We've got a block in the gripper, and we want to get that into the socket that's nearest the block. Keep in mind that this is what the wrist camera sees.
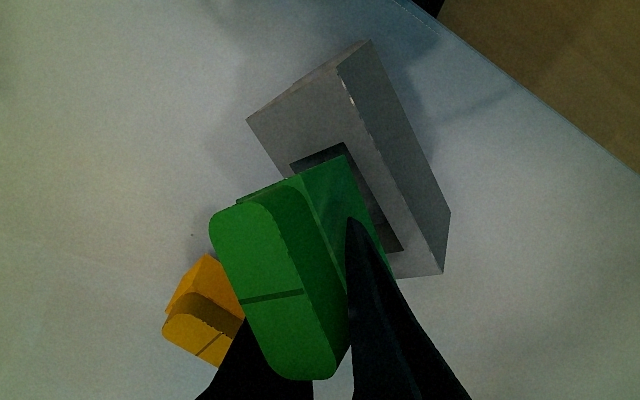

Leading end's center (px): [341, 229]
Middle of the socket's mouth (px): [347, 208]
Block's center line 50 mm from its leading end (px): [281, 285]
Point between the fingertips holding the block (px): [322, 230]
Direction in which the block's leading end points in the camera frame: [0.44, -0.28, 0.85]
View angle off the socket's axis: 41 degrees
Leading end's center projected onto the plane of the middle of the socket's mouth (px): [351, 210]
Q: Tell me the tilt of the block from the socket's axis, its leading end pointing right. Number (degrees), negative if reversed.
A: 11
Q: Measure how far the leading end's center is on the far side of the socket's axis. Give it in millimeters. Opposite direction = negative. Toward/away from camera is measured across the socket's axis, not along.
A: 0.1
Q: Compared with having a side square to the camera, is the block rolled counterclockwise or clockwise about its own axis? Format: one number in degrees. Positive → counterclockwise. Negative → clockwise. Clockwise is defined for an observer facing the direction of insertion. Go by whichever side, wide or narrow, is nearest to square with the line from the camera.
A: -24
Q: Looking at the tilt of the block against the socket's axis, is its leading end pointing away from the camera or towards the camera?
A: Away
